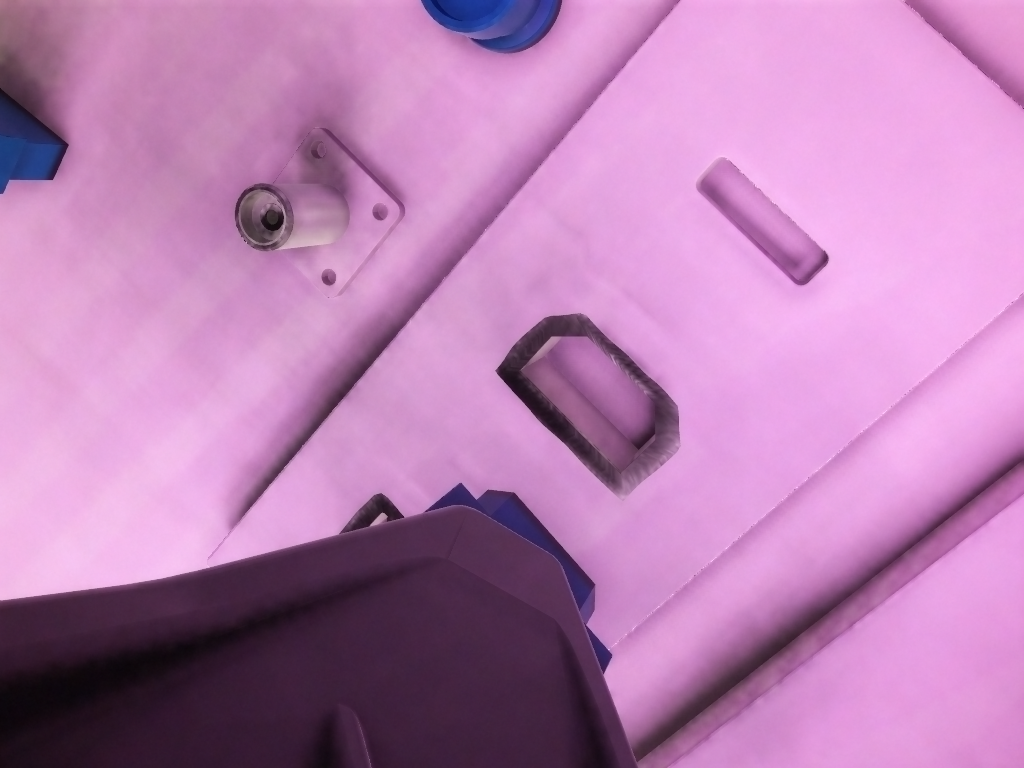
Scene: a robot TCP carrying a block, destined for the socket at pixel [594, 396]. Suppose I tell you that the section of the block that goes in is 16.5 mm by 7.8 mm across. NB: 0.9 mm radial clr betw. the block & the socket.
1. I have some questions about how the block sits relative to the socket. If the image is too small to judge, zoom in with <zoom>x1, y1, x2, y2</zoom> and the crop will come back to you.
<zoom>320, 250, 800, 730</zoom>
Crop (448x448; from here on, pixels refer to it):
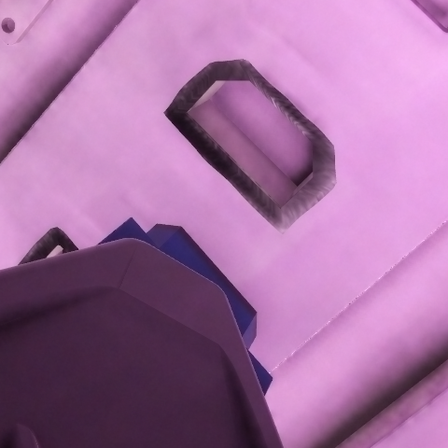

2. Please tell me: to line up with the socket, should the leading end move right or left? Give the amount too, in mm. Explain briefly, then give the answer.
Leading end at (194, 289), socket at (256, 136)
Gap along the axis ≈ 23.4 mm
Pushed straight in, it lands at (247, 226)
Its miss has a component of 7.6 px left
Scale that way ≈ 7.26 px/mm
Offset = 7.6 / 7.26 = 1.0 mm
Final answer: Right, 1.0 mm

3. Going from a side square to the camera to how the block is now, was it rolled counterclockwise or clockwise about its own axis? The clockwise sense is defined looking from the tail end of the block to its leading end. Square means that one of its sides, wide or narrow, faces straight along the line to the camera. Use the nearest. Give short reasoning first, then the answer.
Across its leading end, its midline runs from (145, 233) to (244, 345)
Square to the camera, that would run from (138, 241) to (252, 337)
So it's rolled about 10° clockwise
Final answer: Clockwise

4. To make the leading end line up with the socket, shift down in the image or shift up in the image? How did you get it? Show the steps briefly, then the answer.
Leading end at (194, 289), socket at (256, 136)
Gap along the axis ≈ 23.4 mm
Pushed straight in, it lands at (247, 226)
Its miss has a component of 90.1 px down in the image
Scale that way ≈ 7.18 px/mm
Offset = 90.1 / 7.18 = 12.5 mm
Final answer: Up

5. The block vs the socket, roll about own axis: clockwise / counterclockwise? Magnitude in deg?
Clockwise, 4 deg

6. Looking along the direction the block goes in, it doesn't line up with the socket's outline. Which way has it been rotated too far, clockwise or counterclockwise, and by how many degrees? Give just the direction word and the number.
clockwise 4

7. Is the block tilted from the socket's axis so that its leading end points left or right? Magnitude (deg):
Right, 1 deg
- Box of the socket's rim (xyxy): [190, 80, 312, 206]
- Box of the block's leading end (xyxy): [123, 223, 257, 359]
